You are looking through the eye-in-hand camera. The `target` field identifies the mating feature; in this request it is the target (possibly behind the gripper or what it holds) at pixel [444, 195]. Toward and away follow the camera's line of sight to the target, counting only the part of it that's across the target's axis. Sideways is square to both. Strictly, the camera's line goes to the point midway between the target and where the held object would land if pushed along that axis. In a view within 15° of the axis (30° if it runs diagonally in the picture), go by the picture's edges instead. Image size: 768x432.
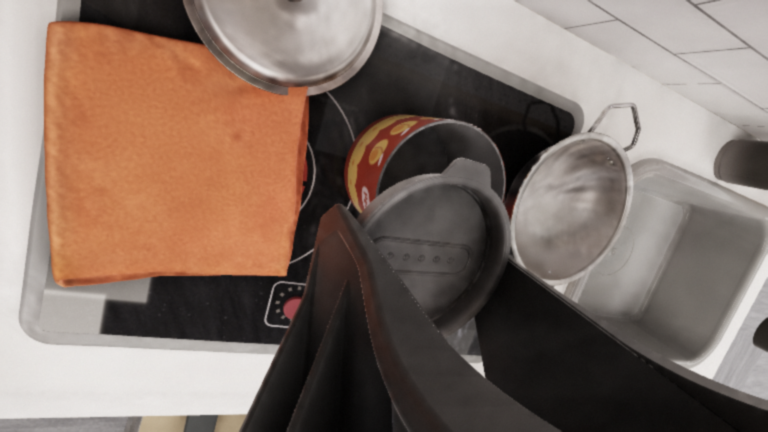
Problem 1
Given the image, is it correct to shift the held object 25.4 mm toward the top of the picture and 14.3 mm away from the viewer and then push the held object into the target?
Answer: No. Swing the held object's rear end 7° toward the viewer, pivoting on its leading end. Then make that move, and slide it straight in.
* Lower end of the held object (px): (419, 256)
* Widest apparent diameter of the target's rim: 142 px
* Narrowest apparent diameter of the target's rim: 119 px
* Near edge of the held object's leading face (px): (354, 219)
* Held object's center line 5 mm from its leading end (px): (426, 262)
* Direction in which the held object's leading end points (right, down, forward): [-0.42, -0.37, 0.83]
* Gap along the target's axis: 31.3 mm
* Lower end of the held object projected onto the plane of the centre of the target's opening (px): (388, 227)
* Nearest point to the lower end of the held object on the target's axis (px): (485, 215)
